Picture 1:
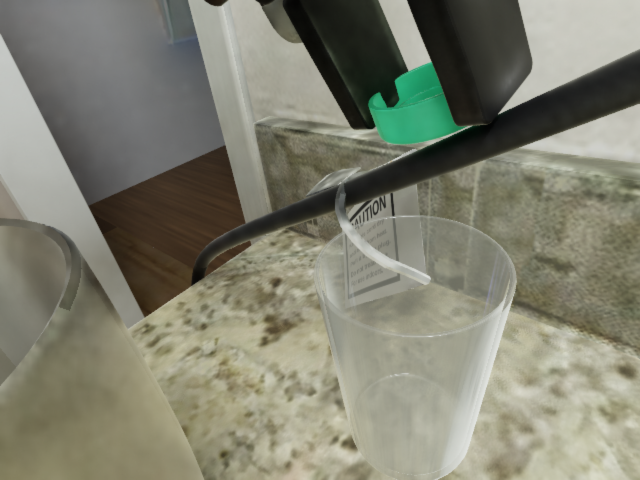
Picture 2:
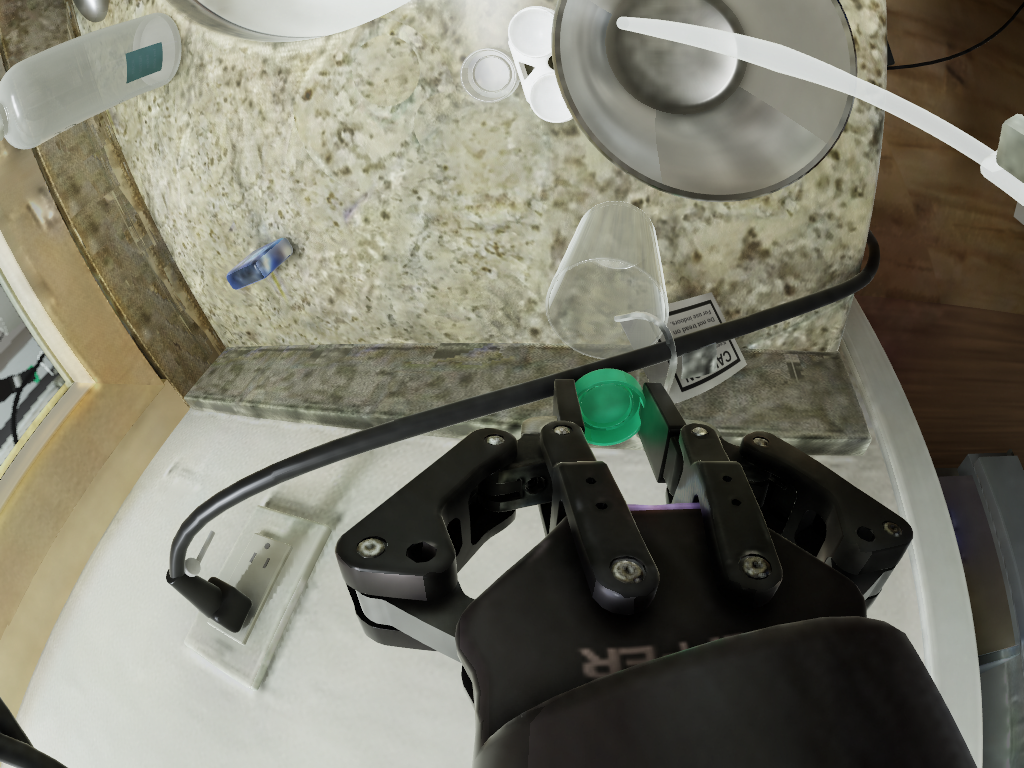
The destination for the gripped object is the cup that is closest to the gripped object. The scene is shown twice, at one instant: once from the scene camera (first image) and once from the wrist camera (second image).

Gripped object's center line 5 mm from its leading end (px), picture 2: (606, 408)
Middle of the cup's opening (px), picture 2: (606, 312)
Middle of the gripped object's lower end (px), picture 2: (605, 400)
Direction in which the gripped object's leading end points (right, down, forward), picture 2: [0.05, -0.54, 0.84]
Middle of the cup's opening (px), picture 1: (409, 263)
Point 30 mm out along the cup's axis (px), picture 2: (599, 358)
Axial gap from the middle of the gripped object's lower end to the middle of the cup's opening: 35.2 mm
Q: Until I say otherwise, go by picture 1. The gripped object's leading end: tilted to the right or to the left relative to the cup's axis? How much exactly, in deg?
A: 16.8° right
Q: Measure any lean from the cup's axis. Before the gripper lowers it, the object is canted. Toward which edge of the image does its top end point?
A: Left
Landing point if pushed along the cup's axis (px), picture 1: (431, 232)
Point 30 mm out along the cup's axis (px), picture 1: (410, 160)
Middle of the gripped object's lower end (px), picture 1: (437, 115)
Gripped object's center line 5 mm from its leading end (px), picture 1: (432, 96)
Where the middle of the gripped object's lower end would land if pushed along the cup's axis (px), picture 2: (612, 344)
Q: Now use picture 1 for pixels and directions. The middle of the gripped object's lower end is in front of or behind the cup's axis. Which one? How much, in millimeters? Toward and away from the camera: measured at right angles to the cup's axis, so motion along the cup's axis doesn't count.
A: 15.8 mm behind
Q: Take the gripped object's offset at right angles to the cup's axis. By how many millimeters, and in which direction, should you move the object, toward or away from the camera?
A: 15.8 mm toward the camera
